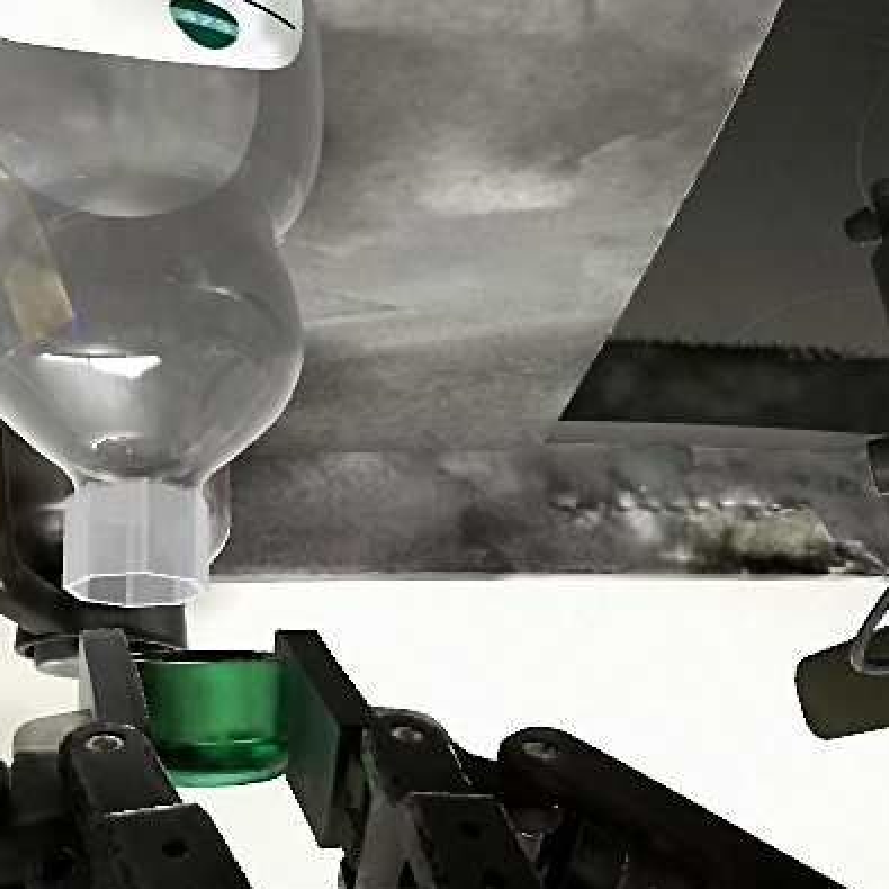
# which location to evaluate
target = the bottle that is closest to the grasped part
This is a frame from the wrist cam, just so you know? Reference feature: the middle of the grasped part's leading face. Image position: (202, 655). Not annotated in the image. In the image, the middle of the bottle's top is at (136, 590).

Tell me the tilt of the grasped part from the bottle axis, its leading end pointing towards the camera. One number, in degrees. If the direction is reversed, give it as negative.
14
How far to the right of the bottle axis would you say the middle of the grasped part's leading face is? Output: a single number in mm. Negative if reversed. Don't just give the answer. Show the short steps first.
Leading end at (202, 655), bottle at (136, 590)
Gap along the axis ≈ 11.2 mm
Pushed straight on, it lands at (202, 591)
Its miss has a component of 66.8 px to the right
Scale that way ≈ 5.81 px/mm
Offset = 66.8 / 5.81 = 11.5 mm
Answer: 11.5
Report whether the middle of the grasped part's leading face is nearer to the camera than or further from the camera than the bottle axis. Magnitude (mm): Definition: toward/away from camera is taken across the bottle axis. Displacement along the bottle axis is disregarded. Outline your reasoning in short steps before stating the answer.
Leading end at (202, 655), bottle at (136, 590)
Gap along the axis ≈ 11.2 mm
Pushed straight on, it lands at (202, 591)
Its miss has a component of 0.2 px nearer to the camera
Scale that way ≈ 1.44 px/mm
Offset = 0.2 / 1.44 = 0.1 mm
Answer: 0.1 mm nearer
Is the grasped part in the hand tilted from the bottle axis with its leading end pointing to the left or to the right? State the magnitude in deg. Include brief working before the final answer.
Leading end at (202, 655)
10 mm back along its center line: (203, 714)
If it were straight, that would be at (202, 714)
The difference has a component of 1.4 px to the right
At about 5.9 px/mm, that's 1.4 / 5.9 = 0.2 mm
Its rear end leans asin(0.2 / 10) = 1° that way, so its leading end points to the left
Answer: 1° left
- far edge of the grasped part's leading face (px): (199, 649)
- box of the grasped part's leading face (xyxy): [113, 649, 291, 661]
